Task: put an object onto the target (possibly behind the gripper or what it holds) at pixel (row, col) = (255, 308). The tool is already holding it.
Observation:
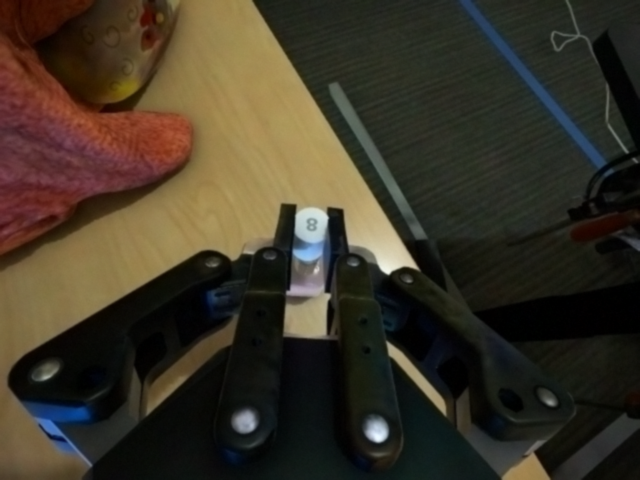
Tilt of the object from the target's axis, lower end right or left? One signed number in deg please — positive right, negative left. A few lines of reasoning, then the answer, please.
Lower end at x=307, y=244
20 mm back along its center line: x=310, y=230
If it were straight, that would be at x=310, y=231
The difference has a component of 0.4 px left
At about 2.18 px/mm, that's 0.4 / 2.18 = 0.2 mm
Its rear end leans asin(0.2 / 20) = 1° that way, so its lower end points right
Final answer: 1
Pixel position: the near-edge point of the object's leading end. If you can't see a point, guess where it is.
x=303, y=260
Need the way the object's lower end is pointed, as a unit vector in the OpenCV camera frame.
[-0.10, 0.33, 0.94]
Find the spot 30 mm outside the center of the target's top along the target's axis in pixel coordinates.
x=312, y=238
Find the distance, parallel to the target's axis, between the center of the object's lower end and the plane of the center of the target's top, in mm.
12.6 mm
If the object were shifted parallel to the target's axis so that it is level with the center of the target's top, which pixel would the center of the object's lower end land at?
x=306, y=251
